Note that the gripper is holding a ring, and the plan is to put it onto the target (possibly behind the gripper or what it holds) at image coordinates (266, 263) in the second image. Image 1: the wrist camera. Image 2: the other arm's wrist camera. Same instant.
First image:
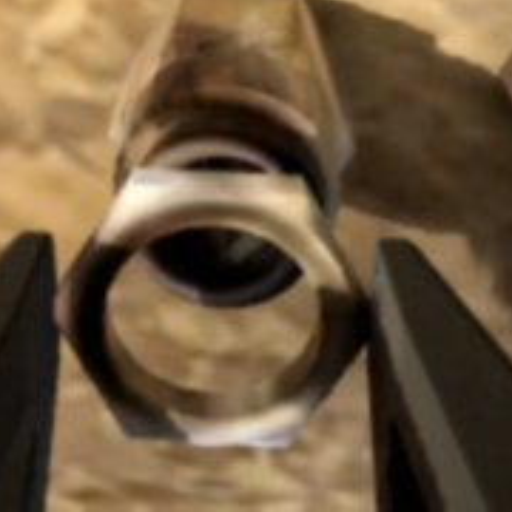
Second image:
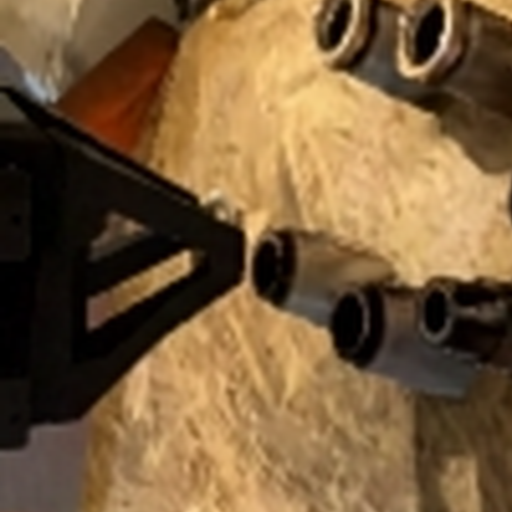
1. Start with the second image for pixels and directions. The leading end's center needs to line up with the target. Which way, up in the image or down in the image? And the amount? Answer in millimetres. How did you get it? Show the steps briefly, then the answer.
Leading end at [220, 243], target at [266, 263]
Gap along the axis ≈ 18.7 mm
Pushed straight on, it lands at [268, 257]
Its miss has a component of 6.4 px up in the image
Scale that way ≈ 3.45 px/mm
Offset = 6.4 / 3.45 = 1.9 mm
=> Down, 1.9 mm

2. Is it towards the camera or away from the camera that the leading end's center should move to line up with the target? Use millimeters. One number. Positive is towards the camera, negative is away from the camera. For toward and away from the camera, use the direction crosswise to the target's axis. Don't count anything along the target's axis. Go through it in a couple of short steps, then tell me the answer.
The second image: leading end at [220, 243], target at [266, 263]
The first image: leading end at [213, 299], target at [223, 220]
Let g be the gap along the axis, d the offset away from the second image's camera, and s the offset downward in the second image
s ≈ -1.9 mm
In the second image it looks 15.6 mm out along the axis: 0.84 g + 0.54 d = 15.6
In the first image it looks -0.3 mm across the axis (right is positive): -0.96 d + 0.27 s = -0.3
Solving: g = 18.7 mm, d = -0.2 mm
=> -0.2

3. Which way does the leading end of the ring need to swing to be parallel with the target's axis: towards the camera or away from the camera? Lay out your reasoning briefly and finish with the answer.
If it were straight, the ring would be seen about 59° from end-on
It's seen about 57° from end-on
Its rear end leans 59 - 57 = 2° towards the camera, so its leading end points away from the camera
=> Towards
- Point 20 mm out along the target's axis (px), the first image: [213, 326]
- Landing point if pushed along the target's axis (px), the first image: [222, 203]
